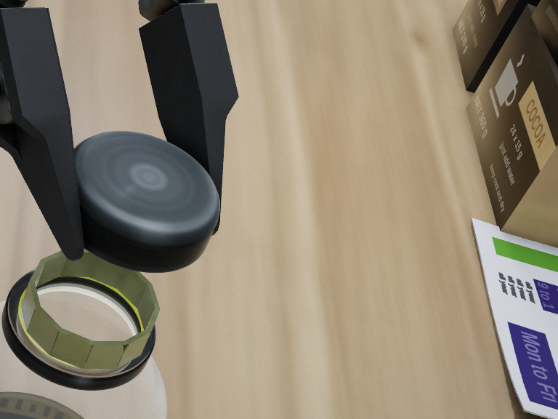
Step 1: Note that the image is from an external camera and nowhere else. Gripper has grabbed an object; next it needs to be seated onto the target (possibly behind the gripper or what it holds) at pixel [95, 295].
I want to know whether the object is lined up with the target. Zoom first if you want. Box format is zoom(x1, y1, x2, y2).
zoom(0, 110, 290, 400)
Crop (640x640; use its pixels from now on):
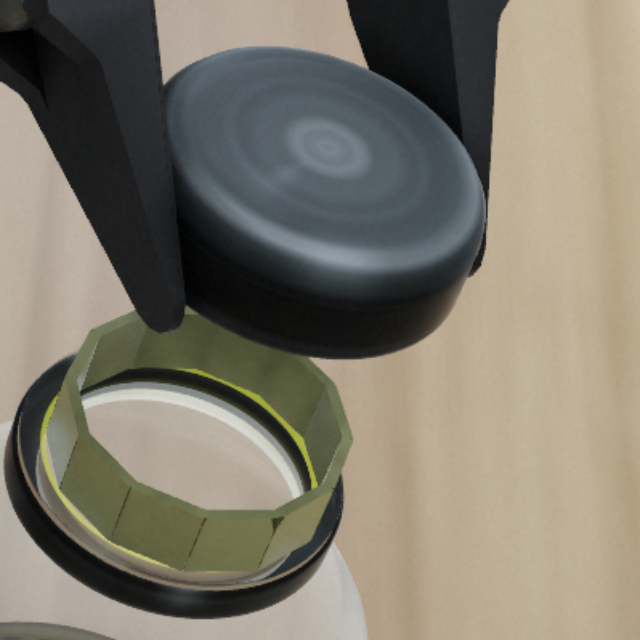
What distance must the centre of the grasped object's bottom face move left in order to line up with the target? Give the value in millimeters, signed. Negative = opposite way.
1.1
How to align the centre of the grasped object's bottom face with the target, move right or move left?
left
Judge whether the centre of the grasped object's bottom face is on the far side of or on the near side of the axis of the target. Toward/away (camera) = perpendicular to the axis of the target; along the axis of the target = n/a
far side
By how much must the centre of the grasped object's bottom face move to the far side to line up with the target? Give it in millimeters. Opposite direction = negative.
-4.4
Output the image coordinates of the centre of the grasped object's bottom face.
(291, 233)
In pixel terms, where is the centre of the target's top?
(210, 408)
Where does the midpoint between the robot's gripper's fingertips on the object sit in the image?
(323, 303)
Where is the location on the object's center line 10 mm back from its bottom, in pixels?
(318, 169)
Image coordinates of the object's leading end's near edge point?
(247, 343)
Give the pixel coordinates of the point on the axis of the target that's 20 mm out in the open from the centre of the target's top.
(258, 291)
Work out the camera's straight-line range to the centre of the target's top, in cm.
32.2 cm
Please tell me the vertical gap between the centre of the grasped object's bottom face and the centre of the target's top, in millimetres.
26.3 mm
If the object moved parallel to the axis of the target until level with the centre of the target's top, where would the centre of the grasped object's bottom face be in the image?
(228, 388)
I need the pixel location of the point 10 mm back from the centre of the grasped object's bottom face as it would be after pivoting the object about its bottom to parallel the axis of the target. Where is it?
(317, 169)
